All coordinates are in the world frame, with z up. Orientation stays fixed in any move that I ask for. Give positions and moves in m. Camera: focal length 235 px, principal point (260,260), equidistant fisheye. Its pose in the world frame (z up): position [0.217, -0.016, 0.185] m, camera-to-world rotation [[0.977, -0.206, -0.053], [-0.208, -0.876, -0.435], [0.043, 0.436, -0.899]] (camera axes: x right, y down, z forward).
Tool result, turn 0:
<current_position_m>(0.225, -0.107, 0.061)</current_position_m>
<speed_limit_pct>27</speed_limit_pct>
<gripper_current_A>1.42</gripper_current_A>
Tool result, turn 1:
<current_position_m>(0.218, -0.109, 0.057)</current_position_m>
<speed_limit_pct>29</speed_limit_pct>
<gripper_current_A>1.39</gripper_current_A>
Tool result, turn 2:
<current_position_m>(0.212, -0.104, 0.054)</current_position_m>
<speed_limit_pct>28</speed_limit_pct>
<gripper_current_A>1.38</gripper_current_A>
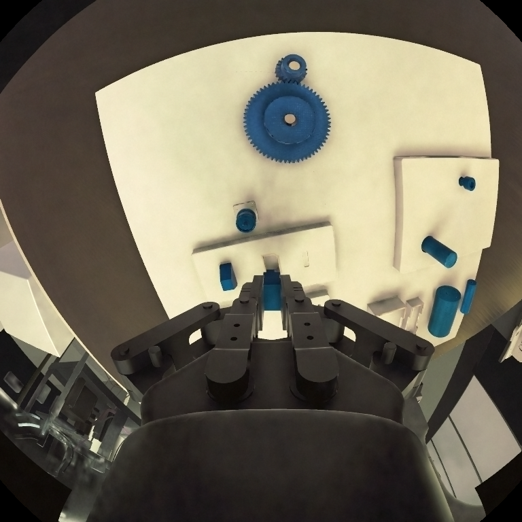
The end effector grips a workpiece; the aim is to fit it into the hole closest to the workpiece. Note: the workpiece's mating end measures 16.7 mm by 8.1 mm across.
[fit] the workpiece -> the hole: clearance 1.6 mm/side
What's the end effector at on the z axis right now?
0.054 m

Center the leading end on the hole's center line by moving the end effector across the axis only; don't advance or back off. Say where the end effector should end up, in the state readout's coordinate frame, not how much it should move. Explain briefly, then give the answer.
Now at (0.212, -0.104, 0.054)
Move by (0.002, 0.002, 0.000)
x: 0.212 + 0.002 = 0.214
y: -0.104 + 0.002 = -0.102
z: 0.054 + 0.000 = 0.054
So: (0.214, -0.102, 0.054)

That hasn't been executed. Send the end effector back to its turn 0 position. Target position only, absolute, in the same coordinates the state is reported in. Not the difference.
(0.225, -0.107, 0.061)
